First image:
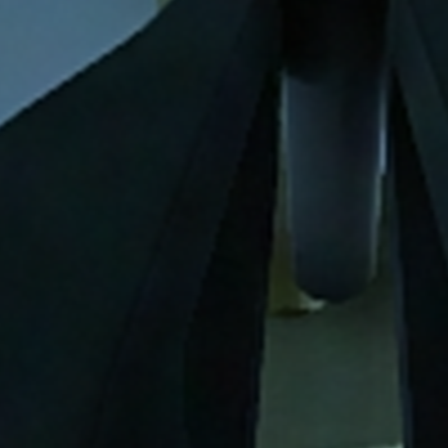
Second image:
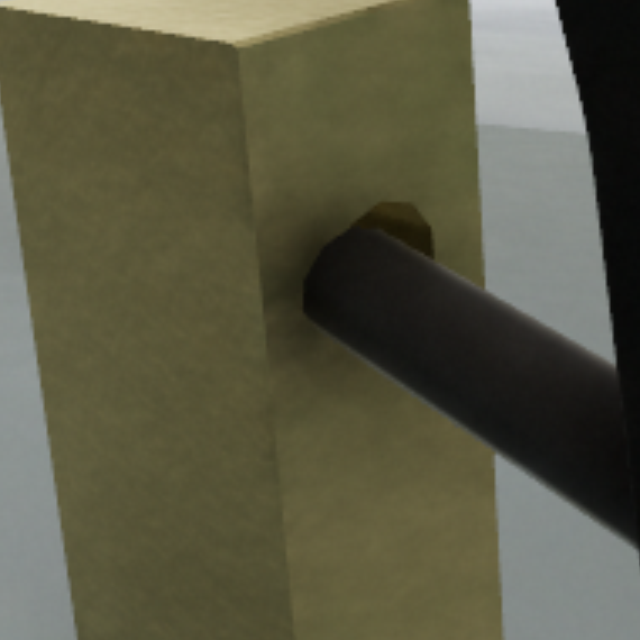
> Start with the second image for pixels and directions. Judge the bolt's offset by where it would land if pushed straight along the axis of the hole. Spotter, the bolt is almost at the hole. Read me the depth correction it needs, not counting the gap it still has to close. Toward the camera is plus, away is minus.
-5.6 mm
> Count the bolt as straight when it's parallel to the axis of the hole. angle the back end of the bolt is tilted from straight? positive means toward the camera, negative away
-4.8°
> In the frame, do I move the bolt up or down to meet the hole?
up
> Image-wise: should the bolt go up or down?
Up
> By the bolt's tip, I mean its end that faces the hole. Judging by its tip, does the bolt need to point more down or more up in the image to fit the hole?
down
